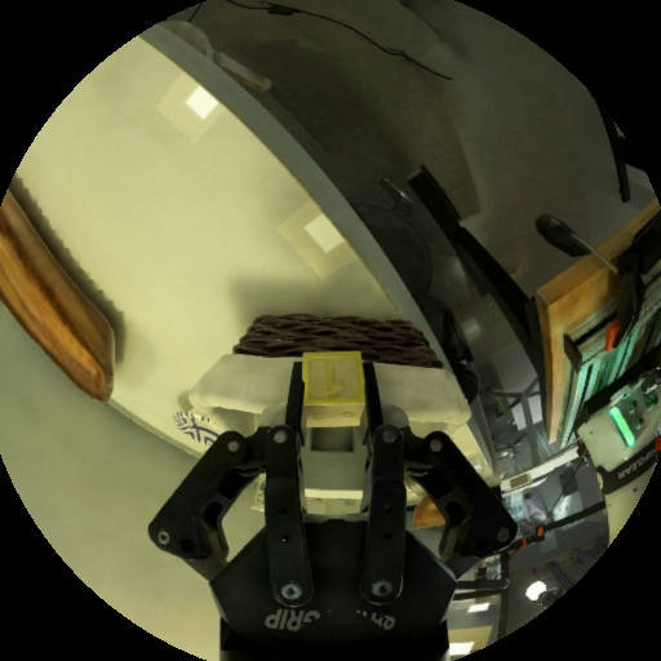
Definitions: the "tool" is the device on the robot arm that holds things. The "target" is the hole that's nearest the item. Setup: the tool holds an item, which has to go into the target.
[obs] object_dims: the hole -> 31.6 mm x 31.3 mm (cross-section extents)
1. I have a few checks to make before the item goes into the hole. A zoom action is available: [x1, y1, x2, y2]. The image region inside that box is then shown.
[250, 320, 410, 480]
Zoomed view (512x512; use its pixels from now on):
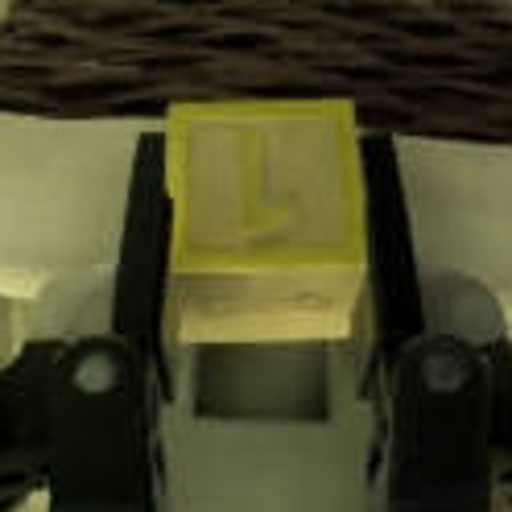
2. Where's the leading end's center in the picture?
(261, 265)
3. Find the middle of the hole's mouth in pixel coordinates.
(264, 353)
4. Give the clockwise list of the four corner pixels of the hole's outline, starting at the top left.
(197, 287), (335, 292), (338, 422), (186, 417)
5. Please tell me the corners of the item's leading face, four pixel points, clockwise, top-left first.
(180, 196), (335, 192), (350, 339), (178, 344)
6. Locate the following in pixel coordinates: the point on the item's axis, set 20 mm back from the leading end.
(263, 212)
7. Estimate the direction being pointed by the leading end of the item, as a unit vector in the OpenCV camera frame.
[-0.01, 0.67, 0.74]
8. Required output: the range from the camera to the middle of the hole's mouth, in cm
17.2 cm
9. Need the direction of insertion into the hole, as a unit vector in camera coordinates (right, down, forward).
[-0.02, 0.74, 0.68]
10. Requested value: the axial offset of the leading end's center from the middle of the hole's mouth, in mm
35
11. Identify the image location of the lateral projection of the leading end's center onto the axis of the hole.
(271, 274)
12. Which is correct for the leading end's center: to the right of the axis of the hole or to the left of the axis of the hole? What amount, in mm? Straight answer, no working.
2 mm left
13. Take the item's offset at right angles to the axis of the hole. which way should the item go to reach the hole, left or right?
right
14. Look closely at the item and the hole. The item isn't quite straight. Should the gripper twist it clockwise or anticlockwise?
clockwise
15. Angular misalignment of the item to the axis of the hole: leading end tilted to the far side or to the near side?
far side
